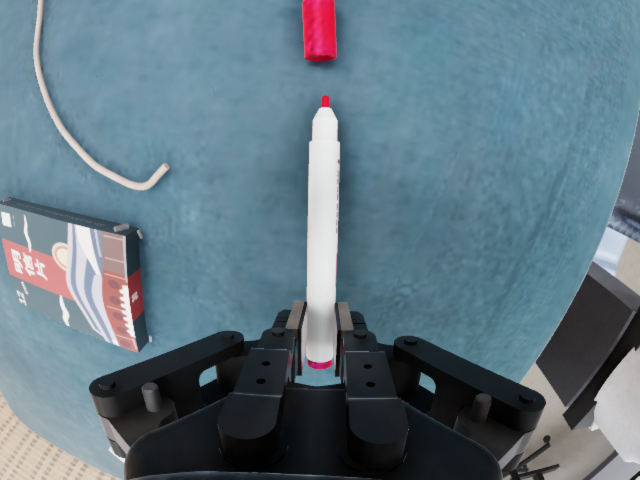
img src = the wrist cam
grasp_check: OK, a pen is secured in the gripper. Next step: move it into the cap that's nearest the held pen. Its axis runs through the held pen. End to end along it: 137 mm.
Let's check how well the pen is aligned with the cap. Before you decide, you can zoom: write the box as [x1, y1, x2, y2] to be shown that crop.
[250, 0, 400, 150]
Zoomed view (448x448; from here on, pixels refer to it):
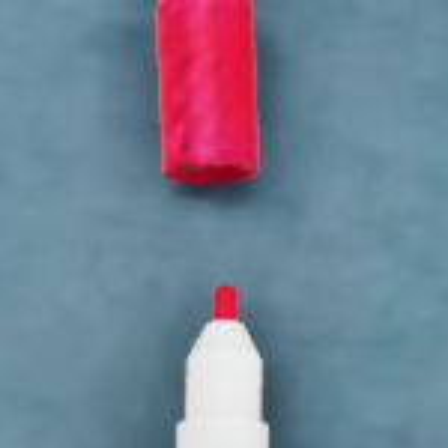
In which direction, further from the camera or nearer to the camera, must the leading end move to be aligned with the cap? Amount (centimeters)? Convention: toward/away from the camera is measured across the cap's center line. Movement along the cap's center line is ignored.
Can't tell exactly from this view: somewhere between 0.2 cm nearer and 1.0 cm further. A closer look or another angle would help.
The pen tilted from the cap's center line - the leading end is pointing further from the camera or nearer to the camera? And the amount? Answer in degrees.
16° further
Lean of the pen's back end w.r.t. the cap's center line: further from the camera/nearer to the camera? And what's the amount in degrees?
16° nearer
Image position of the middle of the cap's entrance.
(211, 174)
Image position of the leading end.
(225, 285)
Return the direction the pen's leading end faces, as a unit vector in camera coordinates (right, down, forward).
[0.02, -0.99, -0.11]
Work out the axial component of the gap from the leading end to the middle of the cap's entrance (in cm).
1.9
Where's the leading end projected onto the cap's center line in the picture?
(216, 286)
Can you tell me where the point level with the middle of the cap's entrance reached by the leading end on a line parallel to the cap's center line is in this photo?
(221, 174)
